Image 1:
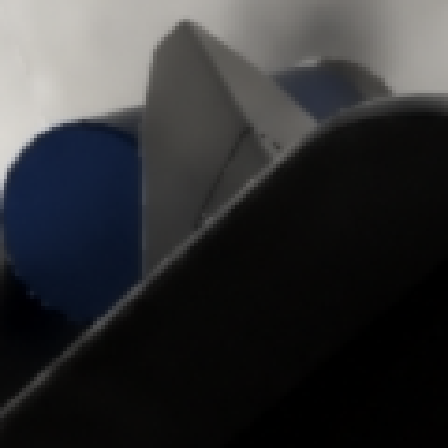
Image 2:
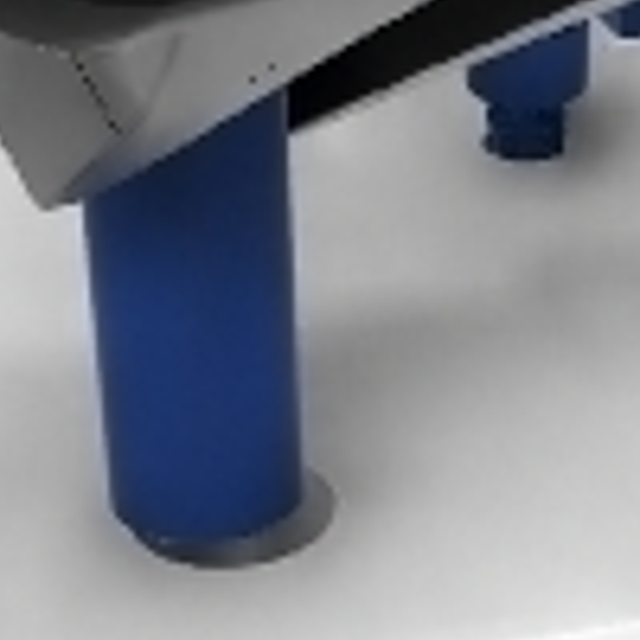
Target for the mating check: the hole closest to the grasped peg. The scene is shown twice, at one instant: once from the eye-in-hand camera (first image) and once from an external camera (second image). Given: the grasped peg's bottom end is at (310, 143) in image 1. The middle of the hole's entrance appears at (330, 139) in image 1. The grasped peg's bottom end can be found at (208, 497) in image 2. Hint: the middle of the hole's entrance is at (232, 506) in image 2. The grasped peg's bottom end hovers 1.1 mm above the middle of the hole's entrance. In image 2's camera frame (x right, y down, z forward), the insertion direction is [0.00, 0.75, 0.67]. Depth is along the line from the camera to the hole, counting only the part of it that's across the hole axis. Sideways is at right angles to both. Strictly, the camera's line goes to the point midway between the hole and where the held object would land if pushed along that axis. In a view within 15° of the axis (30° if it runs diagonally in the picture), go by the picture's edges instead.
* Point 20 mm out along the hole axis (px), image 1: (259, 181)
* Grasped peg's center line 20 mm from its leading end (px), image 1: (234, 171)
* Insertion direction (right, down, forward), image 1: [0.35, -0.18, 0.92]
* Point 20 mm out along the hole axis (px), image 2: (216, 292)
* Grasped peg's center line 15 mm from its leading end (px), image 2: (195, 331)
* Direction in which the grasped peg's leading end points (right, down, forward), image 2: [0.01, 0.79, 0.61]
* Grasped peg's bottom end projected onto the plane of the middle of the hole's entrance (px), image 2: (208, 508)
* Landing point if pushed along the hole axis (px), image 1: (313, 141)
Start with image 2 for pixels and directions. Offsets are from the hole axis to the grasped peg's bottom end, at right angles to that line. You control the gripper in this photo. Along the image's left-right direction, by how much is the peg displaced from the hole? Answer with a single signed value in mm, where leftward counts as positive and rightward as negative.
+1.9 mm
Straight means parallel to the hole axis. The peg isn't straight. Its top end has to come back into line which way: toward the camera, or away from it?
toward
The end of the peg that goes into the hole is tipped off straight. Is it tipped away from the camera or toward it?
toward
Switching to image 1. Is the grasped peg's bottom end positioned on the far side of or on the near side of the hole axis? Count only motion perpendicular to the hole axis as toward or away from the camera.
Far side
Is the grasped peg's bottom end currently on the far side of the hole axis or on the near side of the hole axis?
Far side
